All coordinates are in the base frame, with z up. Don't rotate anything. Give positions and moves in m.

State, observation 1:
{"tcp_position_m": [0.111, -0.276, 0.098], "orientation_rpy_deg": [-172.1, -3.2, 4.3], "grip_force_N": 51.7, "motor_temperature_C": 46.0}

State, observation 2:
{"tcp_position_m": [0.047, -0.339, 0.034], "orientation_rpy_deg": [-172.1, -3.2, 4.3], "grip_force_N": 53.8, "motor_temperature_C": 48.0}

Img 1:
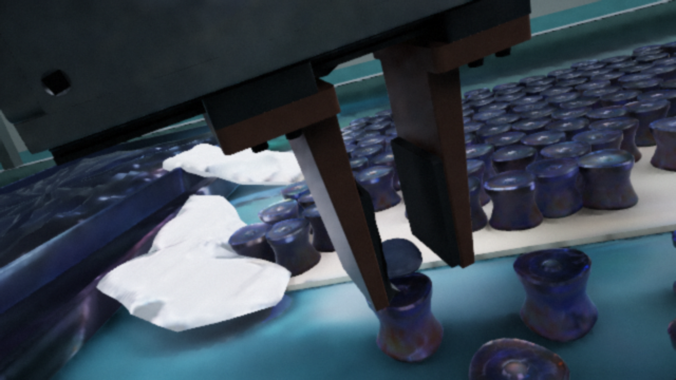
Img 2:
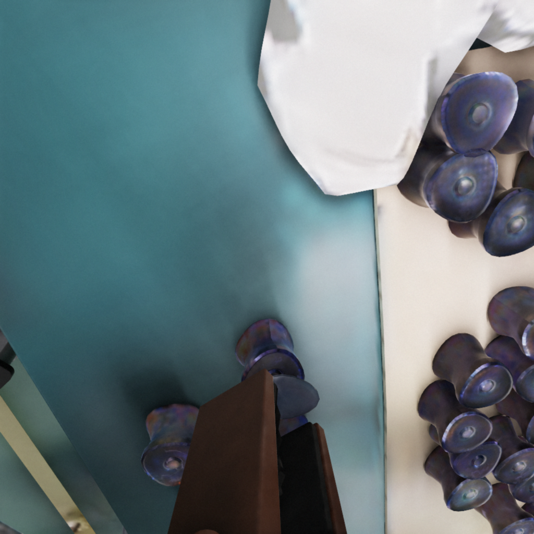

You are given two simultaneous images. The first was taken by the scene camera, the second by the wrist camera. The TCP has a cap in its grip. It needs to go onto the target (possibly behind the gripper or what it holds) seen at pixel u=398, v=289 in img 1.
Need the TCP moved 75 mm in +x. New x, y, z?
[0.122, -0.339, 0.034]
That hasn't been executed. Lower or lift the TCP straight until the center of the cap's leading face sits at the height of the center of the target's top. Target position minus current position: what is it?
[0.000, 0.000, -0.010]
